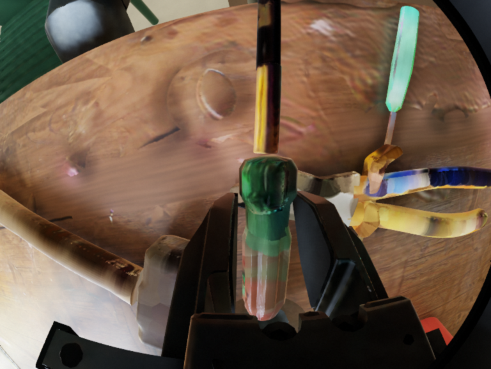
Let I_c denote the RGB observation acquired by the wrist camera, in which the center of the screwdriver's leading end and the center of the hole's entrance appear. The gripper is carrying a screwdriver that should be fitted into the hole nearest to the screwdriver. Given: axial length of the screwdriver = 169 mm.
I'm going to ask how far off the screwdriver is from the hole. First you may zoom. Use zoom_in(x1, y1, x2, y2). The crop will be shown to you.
zoom_in(140, 139, 370, 369)
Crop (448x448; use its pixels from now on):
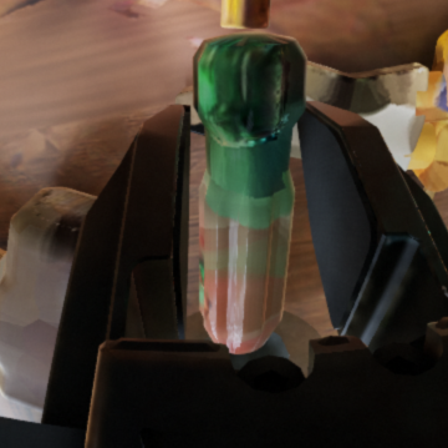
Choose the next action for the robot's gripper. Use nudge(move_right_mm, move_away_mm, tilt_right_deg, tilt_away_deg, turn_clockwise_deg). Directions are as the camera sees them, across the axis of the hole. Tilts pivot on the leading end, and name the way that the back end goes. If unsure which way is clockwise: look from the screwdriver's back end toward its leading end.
nudge(0.5, -0.5, -3, 0, 0)
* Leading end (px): (239, 337)
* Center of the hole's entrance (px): (241, 355)
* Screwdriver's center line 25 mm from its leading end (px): (244, 266)
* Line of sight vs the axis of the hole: 45 deg
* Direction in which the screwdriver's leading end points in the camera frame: [-0.01, 0.97, 0.23]
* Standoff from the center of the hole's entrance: 7 mm
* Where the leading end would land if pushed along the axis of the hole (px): (239, 354)
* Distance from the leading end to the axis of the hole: 1 mm
